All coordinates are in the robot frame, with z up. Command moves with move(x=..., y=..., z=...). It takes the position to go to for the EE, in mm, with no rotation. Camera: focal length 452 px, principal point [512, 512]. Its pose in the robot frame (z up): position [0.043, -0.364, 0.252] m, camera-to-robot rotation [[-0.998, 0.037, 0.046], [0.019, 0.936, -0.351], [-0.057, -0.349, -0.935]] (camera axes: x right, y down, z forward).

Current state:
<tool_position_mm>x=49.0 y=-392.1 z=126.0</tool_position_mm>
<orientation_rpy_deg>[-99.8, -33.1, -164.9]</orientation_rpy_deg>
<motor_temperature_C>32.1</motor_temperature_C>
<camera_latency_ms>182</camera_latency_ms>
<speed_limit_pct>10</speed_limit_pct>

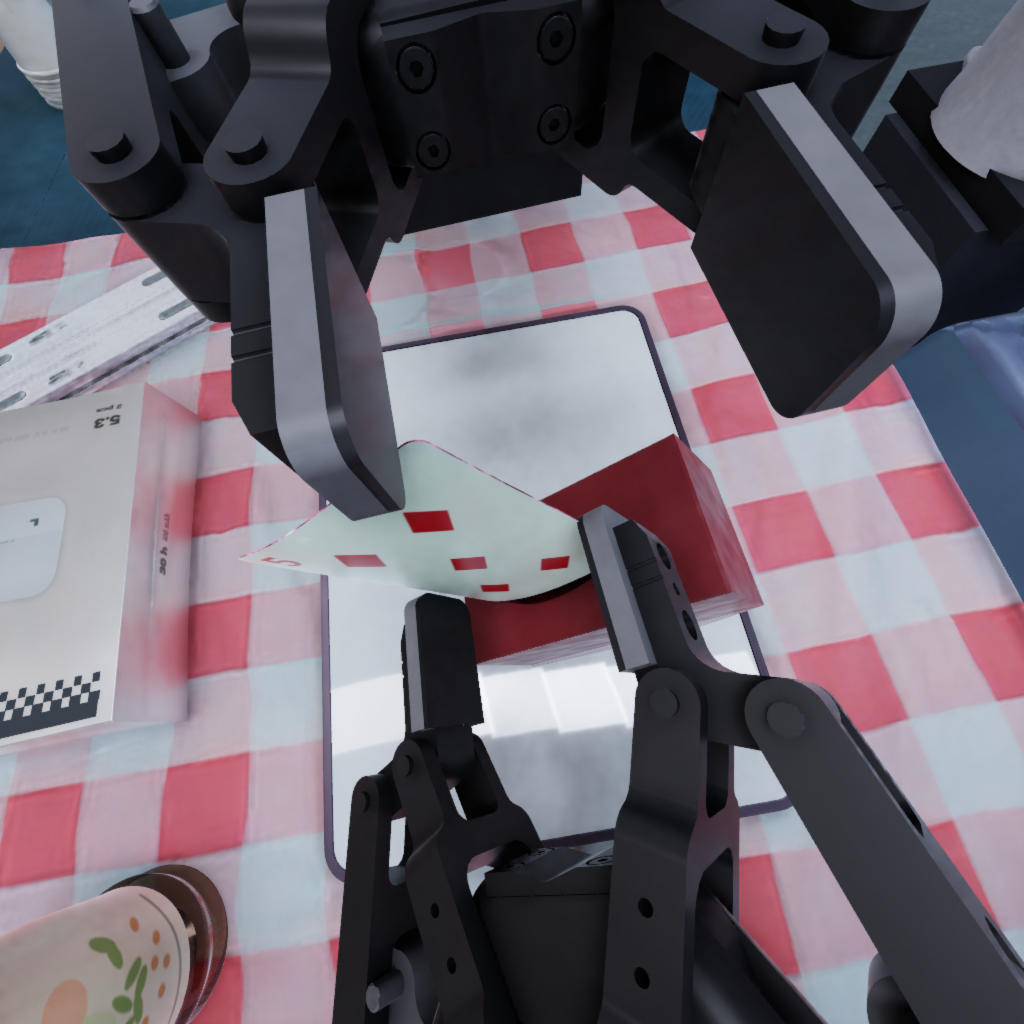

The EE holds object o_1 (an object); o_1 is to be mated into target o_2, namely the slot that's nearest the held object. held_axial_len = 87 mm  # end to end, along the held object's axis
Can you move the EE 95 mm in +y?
move(x=49.0, y=-297.1, z=126.0)

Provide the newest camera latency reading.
182 ms
